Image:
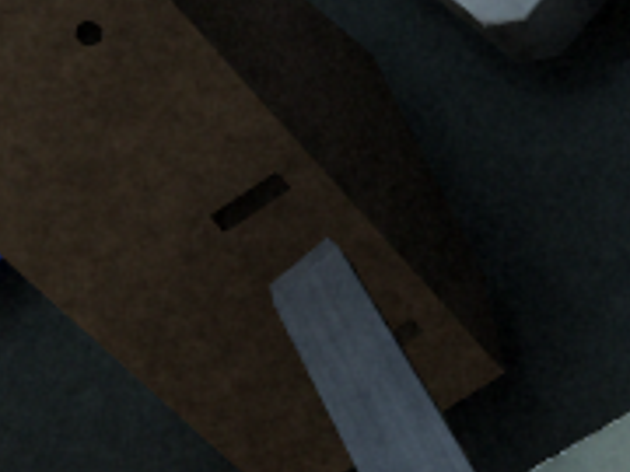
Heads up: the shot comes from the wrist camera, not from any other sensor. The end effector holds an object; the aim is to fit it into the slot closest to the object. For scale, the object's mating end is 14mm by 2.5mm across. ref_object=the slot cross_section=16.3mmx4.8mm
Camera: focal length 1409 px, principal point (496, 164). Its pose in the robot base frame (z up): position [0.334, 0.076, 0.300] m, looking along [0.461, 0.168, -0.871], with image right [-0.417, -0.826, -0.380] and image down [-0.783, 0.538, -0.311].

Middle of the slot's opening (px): (250, 202)
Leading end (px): (300, 262)
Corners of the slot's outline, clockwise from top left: (208, 216), (276, 171), (291, 188), (224, 233)
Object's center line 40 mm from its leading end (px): (381, 407)
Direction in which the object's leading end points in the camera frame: [-0.40, -0.46, 0.79]
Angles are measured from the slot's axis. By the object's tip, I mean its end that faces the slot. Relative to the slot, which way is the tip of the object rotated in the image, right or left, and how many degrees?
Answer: Left, 14 degrees
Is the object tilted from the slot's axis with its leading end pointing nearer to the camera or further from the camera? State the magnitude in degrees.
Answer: Further, 1°
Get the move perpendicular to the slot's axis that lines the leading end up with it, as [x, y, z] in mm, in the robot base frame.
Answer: [-2.8, 14.4, -4.6]
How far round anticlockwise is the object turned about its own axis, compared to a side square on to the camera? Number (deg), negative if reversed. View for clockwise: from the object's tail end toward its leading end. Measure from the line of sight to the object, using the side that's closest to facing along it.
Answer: +14
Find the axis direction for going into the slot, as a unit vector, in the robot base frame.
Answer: [0.85, 0.00, -0.53]
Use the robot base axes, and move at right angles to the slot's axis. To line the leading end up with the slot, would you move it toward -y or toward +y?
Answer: +y
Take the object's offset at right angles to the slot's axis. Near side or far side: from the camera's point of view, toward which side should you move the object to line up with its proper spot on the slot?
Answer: Far side
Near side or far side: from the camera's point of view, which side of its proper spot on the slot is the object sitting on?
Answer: Near side
